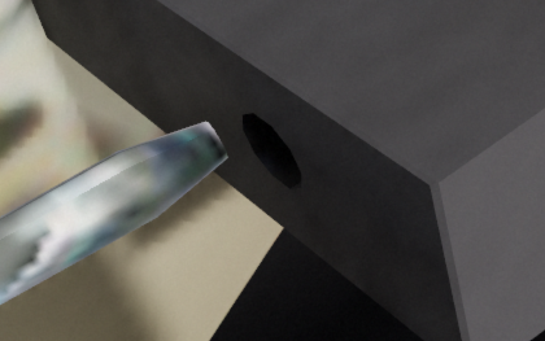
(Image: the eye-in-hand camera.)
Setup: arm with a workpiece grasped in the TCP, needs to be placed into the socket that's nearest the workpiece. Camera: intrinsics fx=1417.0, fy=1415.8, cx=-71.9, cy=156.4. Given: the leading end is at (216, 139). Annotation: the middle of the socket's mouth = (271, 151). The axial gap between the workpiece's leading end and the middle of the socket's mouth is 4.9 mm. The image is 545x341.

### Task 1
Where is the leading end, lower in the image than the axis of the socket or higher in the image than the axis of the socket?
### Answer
higher
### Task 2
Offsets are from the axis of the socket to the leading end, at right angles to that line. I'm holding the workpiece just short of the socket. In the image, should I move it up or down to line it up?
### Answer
down
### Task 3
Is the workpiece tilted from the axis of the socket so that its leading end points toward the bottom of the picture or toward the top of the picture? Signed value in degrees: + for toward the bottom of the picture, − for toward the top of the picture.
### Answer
5
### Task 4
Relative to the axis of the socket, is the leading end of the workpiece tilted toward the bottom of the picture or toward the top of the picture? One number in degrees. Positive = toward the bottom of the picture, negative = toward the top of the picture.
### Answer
5
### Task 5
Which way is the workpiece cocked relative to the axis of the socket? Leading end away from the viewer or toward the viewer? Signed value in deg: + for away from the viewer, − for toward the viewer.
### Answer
-10
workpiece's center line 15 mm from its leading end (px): (105, 201)
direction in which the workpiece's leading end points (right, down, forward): [0.87, -0.49, -0.05]
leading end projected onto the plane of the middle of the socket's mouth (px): (249, 117)
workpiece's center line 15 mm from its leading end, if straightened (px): (114, 209)
